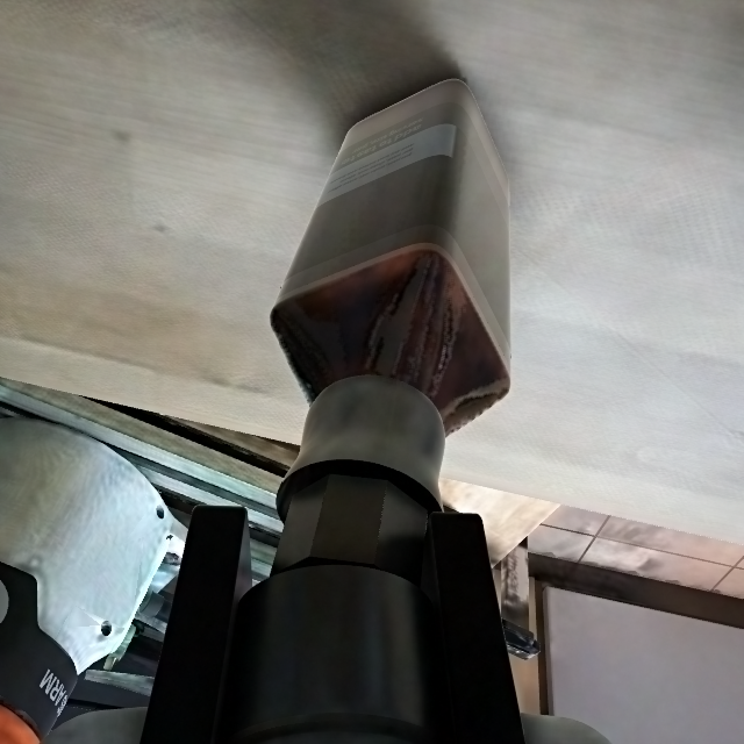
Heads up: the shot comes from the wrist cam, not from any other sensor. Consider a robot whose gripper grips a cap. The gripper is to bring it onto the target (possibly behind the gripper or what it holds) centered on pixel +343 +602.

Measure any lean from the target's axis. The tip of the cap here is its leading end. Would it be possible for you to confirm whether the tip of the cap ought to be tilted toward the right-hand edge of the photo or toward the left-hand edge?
It ought to be tilted toward the right-hand edge.
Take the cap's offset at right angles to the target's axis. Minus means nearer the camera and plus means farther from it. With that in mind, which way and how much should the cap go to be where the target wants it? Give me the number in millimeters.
+2.2 mm
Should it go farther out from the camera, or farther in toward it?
Farther out from the camera, 2.2 mm.
